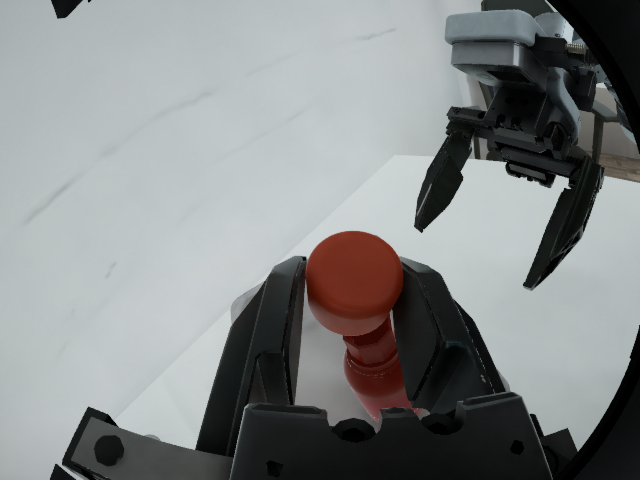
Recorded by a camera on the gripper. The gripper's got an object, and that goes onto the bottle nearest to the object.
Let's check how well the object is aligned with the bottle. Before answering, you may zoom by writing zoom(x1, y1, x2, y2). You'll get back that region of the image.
zoom(240, 230, 470, 460)
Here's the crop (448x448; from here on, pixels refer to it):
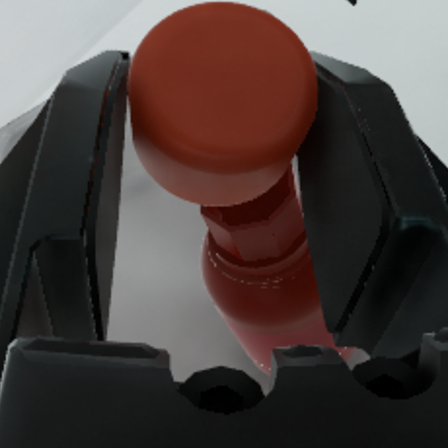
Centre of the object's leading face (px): (215, 127)
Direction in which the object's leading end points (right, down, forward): [0.00, 0.57, 0.82]
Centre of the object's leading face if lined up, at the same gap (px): (205, 84)
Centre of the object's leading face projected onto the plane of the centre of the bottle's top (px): (257, 227)
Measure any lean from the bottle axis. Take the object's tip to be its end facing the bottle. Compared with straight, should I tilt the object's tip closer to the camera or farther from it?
Closer to the camera.
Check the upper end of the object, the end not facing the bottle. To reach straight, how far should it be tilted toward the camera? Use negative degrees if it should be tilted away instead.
-24°
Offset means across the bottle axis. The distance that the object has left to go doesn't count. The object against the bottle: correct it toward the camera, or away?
away
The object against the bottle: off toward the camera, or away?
toward the camera
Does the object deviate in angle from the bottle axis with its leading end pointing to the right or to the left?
Left
